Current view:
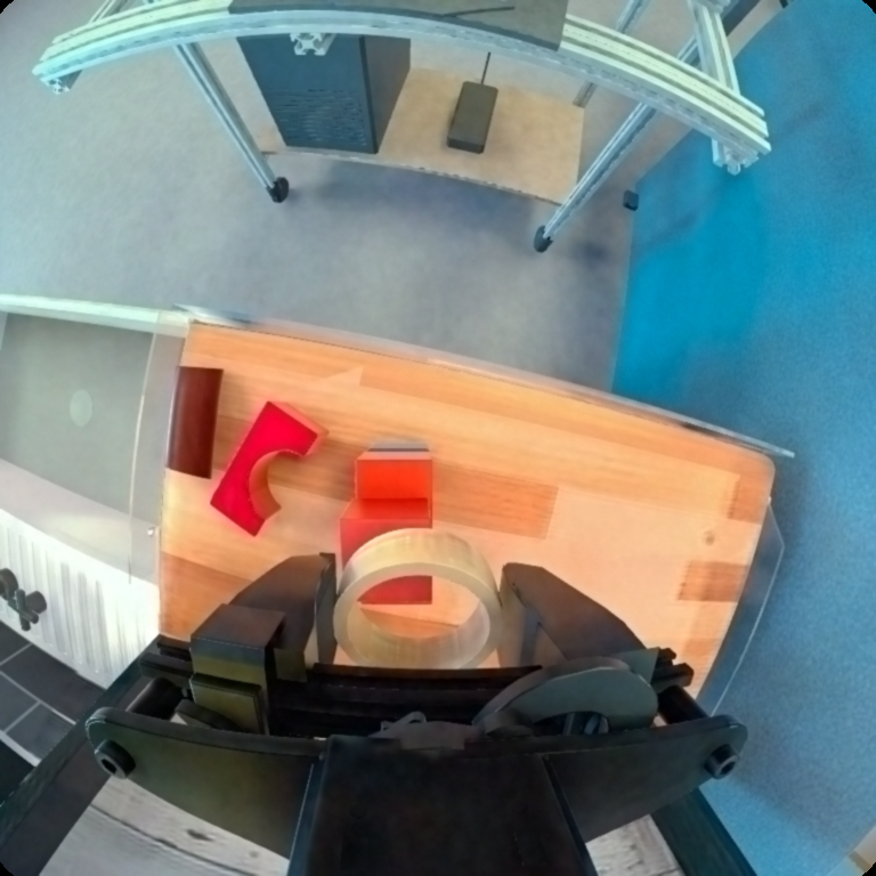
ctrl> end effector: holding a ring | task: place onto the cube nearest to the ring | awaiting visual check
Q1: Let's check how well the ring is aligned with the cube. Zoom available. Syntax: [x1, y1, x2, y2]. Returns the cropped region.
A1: [260, 440, 510, 690]
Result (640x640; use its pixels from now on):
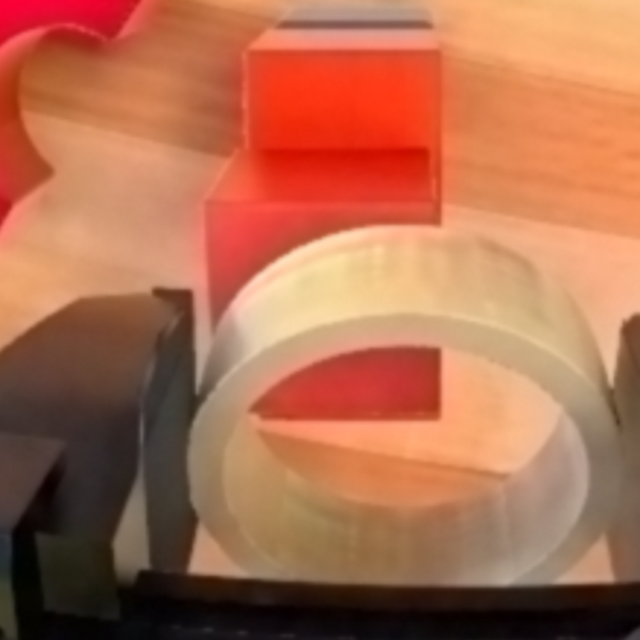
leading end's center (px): [404, 392]
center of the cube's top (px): [322, 314]
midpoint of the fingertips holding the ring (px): [403, 415]
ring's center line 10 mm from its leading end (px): [405, 455]
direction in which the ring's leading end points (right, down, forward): [-0.05, -0.30, 0.95]
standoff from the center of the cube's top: 25 mm
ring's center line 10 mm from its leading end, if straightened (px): [406, 435]
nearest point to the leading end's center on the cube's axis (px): [308, 396]
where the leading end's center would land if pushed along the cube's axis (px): [402, 310]
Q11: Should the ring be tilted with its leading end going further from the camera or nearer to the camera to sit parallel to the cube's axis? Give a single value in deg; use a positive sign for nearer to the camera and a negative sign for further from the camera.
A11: -14
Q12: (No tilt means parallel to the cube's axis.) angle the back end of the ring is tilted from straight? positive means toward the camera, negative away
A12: -14°
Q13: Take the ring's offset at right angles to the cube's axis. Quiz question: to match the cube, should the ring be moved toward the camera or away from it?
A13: Away from it
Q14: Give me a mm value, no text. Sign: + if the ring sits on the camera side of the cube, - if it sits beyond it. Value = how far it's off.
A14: 1
